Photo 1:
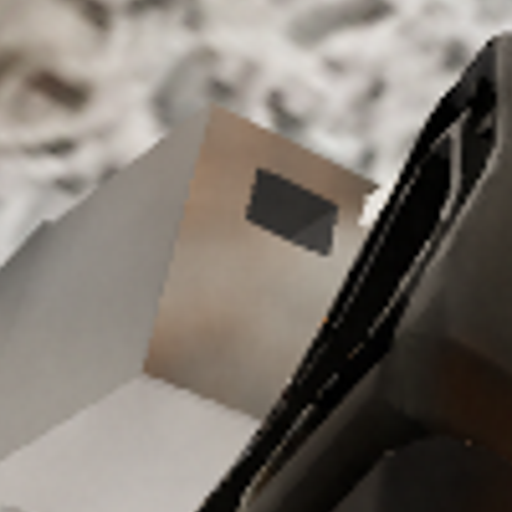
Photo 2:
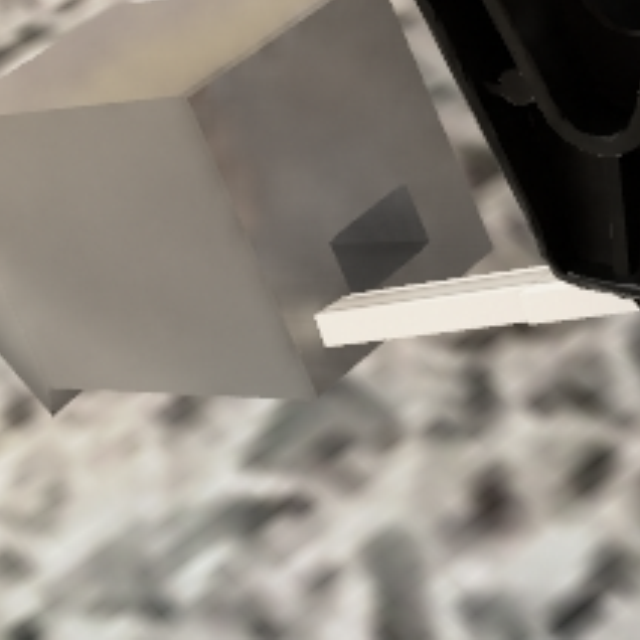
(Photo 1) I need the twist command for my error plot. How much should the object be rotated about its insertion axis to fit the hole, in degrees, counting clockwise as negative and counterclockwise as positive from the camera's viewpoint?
8°
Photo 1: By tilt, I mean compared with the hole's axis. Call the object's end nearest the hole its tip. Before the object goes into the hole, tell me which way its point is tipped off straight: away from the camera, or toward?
Away
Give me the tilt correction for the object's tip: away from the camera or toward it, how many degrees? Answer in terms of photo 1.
Toward the camera, 7°
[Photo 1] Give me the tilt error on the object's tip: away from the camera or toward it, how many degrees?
Away from the camera, 7°
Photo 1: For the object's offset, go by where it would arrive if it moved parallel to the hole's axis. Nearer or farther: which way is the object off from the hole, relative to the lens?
Farther
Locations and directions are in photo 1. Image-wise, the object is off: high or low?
Low
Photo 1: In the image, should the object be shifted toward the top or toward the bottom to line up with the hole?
Toward the top
